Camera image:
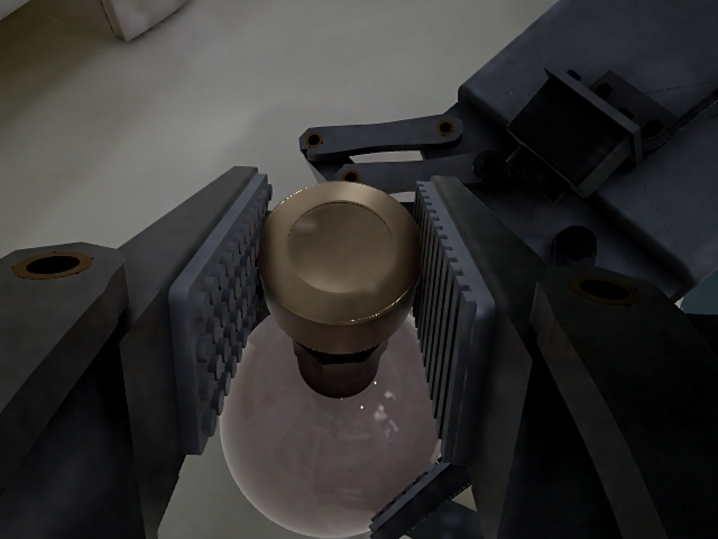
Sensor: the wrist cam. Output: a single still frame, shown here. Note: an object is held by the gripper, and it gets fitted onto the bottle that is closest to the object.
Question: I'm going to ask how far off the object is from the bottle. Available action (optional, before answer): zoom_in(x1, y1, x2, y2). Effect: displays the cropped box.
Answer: zoom_in(210, 180, 490, 460)
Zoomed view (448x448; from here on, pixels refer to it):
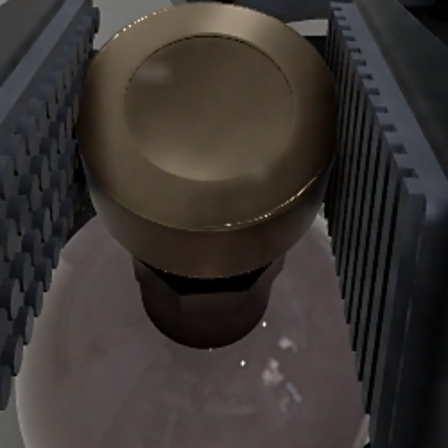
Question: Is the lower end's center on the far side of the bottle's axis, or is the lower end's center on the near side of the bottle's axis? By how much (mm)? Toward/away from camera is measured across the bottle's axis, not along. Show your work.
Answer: Lower end at x=208, y=167, bottle at x=209, y=219
Gap along the axis ≈ 20.1 mm
Pushed straight on, it lands at x=205, y=234
Its miss has a component of 14.8 px to the near side
Scale that way ≈ 6.4 px/mm
Offset = 14.8 / 6.4 = 2.3 mm
Final answer: 2.3 mm to the near side
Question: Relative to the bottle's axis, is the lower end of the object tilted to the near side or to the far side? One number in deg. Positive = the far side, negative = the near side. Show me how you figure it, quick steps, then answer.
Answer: If it were straight, the object would be seen about 28° from end-on
It's seen about 28° from end-on
Its rear end leans 28 - 28 = 0°
Final answer: 0
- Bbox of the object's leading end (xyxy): [88, 69, 327, 280]
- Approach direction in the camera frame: [-0.05, 0.49, 0.87]
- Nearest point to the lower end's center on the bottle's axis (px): x=211, y=151
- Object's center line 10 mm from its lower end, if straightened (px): x=209, y=126
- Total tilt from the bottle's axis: 1 deg
